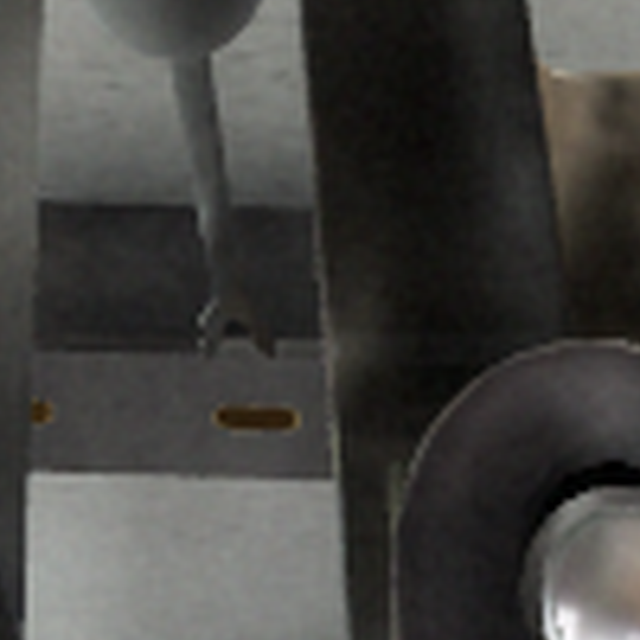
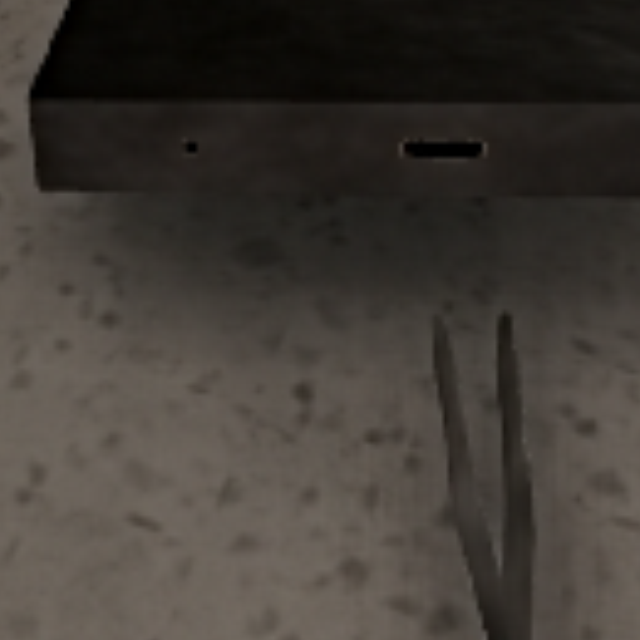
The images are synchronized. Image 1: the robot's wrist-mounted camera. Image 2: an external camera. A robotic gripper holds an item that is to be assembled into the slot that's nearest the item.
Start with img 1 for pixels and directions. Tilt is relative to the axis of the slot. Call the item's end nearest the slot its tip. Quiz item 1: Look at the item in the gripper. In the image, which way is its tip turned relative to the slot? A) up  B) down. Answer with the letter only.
B
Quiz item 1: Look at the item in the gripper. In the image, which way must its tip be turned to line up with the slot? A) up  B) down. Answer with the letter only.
A
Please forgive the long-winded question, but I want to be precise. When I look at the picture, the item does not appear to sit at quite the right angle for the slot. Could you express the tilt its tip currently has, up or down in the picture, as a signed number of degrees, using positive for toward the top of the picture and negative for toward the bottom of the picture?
-10°
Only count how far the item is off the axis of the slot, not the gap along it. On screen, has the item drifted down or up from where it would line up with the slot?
Up
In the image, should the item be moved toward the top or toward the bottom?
Bottom
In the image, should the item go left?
No
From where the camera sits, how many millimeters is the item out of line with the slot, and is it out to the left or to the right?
1.5 mm, to the left
